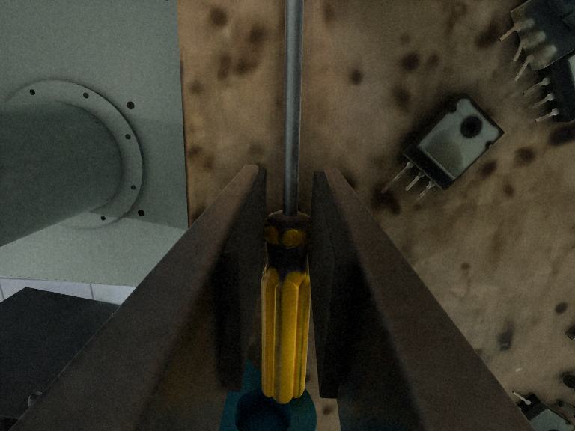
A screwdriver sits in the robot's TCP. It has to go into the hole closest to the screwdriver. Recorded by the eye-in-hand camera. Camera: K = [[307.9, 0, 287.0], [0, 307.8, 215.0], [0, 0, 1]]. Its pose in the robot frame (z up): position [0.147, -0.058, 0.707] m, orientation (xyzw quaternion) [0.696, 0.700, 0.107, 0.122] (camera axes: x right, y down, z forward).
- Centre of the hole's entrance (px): (263, 411)
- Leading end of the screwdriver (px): (282, 386)
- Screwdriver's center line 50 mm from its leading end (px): (286, 268)
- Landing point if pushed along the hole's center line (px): (282, 388)
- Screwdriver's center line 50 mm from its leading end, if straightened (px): (287, 268)
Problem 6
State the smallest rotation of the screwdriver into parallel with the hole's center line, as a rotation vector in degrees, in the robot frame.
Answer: [0, 0, -1]
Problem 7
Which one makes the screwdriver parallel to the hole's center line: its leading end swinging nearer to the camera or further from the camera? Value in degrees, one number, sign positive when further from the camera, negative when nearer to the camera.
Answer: 0.3
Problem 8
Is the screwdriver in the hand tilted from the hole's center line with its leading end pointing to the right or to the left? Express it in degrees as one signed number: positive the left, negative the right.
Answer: -0.5
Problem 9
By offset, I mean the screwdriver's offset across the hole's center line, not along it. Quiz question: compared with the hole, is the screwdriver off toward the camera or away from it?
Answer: Away from it
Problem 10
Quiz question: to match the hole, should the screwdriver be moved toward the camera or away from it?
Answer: Toward it
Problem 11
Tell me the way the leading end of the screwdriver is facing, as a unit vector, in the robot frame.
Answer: [1.00, -0.03, 0.01]
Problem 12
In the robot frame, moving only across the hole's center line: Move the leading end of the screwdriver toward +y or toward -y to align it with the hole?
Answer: -y
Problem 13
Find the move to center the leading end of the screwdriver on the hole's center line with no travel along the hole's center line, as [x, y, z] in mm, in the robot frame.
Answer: [-0.2, -6.3, 9.8]
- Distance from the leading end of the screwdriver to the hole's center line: 12 mm
